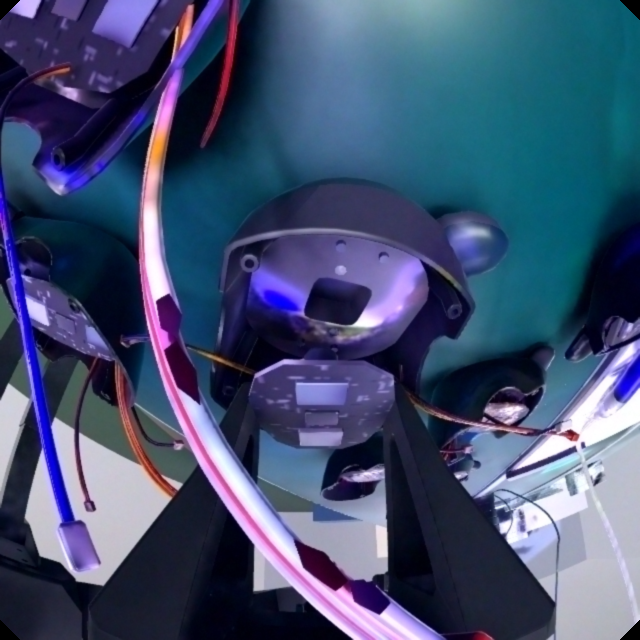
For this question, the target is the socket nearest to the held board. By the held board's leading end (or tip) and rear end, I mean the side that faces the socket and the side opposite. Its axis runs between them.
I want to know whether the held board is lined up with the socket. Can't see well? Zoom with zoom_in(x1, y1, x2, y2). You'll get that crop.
zoom_in(190, 230, 410, 450)
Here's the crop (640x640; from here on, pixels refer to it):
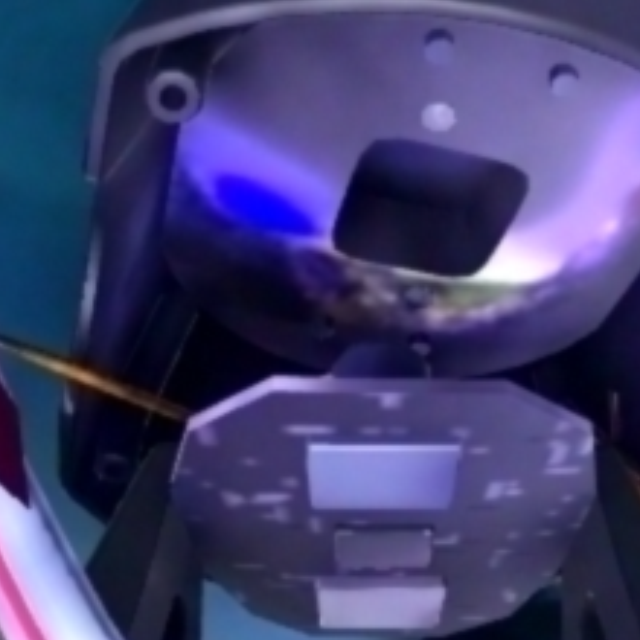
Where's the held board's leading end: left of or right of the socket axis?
left
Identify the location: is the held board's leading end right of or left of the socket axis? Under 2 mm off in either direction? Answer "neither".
left
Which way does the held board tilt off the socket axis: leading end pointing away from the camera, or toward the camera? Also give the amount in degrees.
toward, 1°
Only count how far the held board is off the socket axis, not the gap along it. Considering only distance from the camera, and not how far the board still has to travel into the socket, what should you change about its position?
Move it closer to the camera
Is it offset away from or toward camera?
Away
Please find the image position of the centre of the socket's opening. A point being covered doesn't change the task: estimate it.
(427, 213)
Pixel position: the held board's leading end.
(380, 362)
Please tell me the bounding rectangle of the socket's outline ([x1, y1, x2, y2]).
[322, 129, 541, 283]
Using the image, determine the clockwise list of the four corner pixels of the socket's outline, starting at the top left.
(368, 129), (541, 170), (476, 283), (322, 253)
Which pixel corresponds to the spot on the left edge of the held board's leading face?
(331, 364)
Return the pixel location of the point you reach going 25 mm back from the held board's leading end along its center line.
(382, 552)
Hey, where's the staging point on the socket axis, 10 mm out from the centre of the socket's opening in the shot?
(431, 275)
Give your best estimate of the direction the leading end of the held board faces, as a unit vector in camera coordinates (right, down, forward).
[-0.01, -0.75, 0.66]
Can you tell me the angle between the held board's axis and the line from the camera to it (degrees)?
55°
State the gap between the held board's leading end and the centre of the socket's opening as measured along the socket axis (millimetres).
13 mm
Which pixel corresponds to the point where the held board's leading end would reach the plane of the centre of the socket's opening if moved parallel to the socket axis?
(380, 282)
